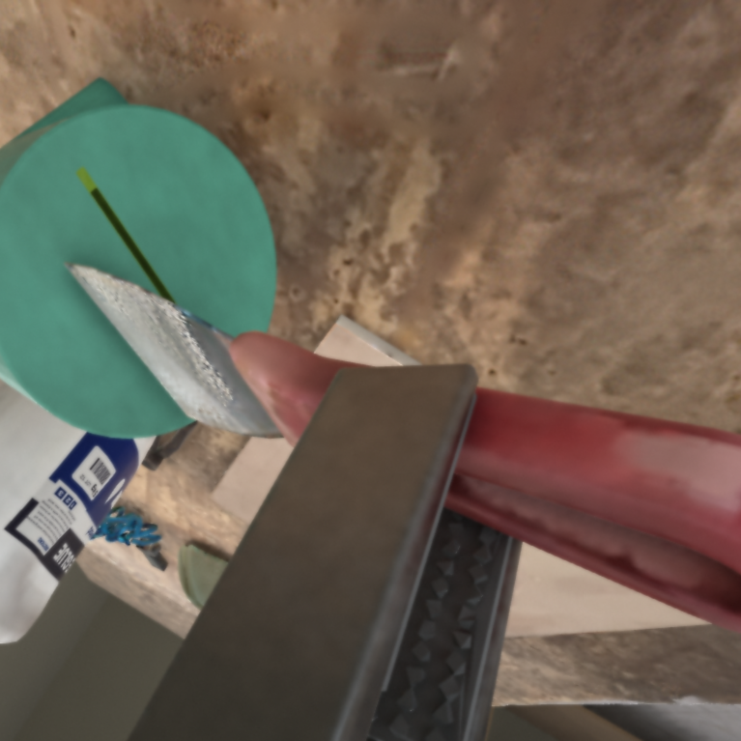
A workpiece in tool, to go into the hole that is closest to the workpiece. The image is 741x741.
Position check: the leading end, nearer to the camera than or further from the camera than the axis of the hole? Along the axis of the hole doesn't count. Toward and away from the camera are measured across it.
Nearer
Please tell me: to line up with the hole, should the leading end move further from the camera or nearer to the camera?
Further
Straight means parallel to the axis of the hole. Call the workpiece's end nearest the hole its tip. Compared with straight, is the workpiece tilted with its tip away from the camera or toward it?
It's tilted with its tip away from the camera.
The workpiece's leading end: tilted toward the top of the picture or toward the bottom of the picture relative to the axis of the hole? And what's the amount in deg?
Down, 1°
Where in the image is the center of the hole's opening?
(156, 282)
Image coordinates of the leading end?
(132, 346)
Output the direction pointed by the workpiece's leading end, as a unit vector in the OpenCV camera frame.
[-0.59, -0.17, 0.79]
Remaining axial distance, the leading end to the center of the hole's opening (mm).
3.7 mm
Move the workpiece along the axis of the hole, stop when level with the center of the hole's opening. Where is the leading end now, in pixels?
(128, 345)
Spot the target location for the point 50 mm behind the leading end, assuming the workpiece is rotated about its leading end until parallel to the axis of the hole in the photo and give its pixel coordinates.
(205, 371)
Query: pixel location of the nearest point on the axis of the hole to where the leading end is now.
(161, 282)
